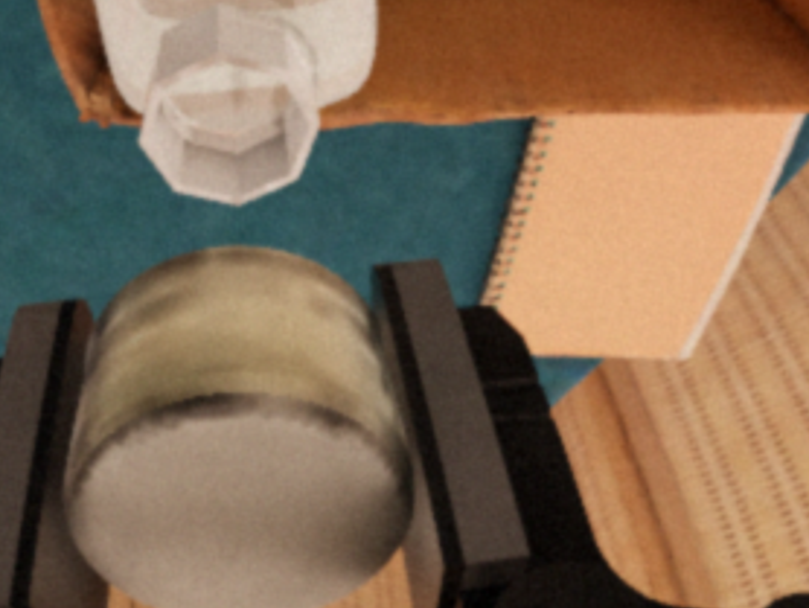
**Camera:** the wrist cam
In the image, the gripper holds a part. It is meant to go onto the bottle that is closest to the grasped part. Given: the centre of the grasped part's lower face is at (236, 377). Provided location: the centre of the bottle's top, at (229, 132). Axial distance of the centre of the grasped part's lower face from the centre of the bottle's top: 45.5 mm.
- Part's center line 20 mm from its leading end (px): (240, 519)
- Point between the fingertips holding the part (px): (238, 382)
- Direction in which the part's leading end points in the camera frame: [-0.03, -0.61, 0.79]
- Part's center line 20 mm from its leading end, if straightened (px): (241, 540)
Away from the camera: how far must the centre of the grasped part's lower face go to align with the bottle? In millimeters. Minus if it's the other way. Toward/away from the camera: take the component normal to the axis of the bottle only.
-2.4
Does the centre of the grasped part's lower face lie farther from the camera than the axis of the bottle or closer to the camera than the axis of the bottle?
Farther
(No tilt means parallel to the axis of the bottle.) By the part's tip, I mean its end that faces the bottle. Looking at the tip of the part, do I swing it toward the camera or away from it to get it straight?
Toward
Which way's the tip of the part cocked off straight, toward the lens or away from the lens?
Away
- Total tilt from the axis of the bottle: 10°
